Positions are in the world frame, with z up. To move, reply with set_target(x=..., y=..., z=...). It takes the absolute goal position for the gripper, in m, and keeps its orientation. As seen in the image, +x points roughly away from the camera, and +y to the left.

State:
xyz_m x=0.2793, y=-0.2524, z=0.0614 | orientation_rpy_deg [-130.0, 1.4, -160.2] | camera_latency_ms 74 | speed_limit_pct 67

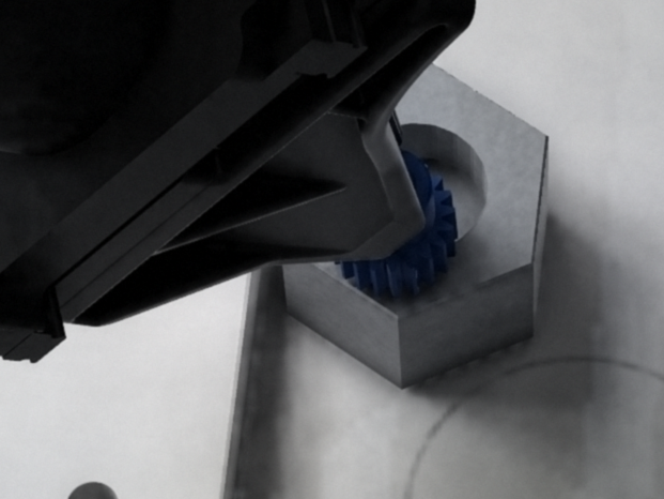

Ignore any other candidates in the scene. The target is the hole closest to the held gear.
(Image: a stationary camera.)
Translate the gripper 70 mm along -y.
set_target(x=0.2793, y=-0.3224, z=0.0614)
